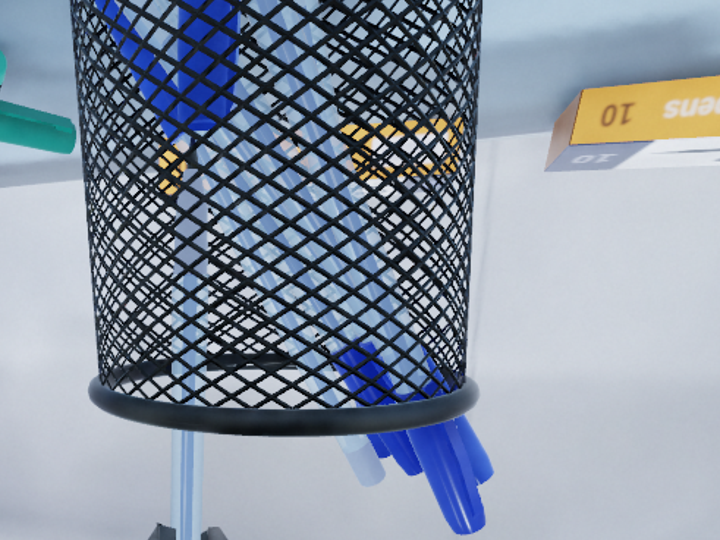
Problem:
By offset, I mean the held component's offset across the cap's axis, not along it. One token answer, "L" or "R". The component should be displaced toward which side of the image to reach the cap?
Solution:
R
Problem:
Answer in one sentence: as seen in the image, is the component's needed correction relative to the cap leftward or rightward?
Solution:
Its needed correction is rightward.
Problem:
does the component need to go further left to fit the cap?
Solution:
no
